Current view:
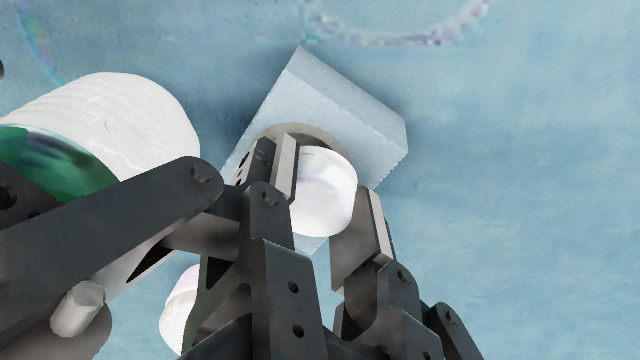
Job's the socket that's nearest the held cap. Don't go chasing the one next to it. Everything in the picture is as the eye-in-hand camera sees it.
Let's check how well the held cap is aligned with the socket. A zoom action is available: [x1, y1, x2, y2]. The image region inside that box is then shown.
[180, 30, 430, 280]
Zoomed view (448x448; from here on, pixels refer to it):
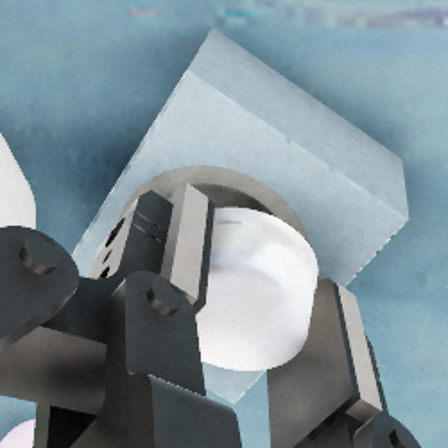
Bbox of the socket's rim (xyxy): [134, 184, 293, 319]
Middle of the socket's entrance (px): (213, 255)
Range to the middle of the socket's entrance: 15.9 cm
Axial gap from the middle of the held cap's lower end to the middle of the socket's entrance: 4.7 mm
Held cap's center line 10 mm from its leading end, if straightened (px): (241, 285)
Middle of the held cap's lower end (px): (247, 258)
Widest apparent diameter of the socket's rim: 162 px
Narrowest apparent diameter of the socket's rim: 132 px
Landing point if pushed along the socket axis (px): (250, 246)
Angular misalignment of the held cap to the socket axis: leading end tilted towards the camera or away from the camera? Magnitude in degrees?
12 deg towards
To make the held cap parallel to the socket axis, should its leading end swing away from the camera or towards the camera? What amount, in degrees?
12 deg away
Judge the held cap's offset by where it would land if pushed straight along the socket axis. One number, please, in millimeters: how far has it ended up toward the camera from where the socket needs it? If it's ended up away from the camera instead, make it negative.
+4.8 mm
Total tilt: 12 deg
